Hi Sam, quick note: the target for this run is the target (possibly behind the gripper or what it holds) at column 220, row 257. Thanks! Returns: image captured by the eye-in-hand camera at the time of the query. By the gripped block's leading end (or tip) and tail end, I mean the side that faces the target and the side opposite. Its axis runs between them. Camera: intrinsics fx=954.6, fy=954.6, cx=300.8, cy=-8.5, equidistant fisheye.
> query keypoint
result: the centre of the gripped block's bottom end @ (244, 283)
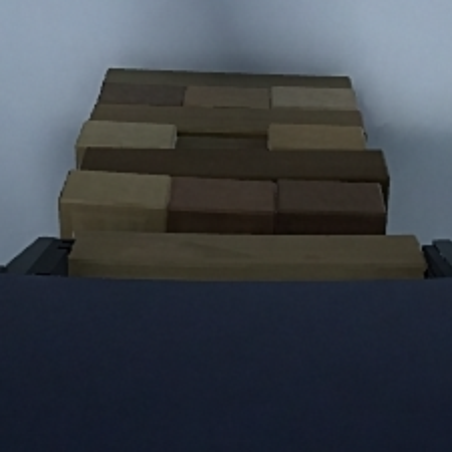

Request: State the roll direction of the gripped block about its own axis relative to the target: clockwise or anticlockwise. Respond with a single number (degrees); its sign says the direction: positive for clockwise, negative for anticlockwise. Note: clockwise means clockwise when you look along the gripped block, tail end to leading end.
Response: -1
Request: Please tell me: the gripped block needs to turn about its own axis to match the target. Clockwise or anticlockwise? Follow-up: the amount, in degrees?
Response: Clockwise, 1°
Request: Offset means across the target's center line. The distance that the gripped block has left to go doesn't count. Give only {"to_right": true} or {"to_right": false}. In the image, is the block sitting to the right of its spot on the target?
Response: {"to_right": true}
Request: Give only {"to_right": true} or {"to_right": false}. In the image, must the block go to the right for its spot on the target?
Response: {"to_right": false}
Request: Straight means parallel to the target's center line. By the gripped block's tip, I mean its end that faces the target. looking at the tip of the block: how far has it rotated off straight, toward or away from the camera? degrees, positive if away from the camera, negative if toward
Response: +7°
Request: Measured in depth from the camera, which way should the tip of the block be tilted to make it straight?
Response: Toward the camera
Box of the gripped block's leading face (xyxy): [73, 228, 416, 328]
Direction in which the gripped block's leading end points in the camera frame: [-0.05, -0.20, 0.98]
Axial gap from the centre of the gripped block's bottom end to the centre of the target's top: 8 mm
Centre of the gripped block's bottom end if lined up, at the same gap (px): (218, 279)
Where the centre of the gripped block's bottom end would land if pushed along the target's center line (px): (245, 261)
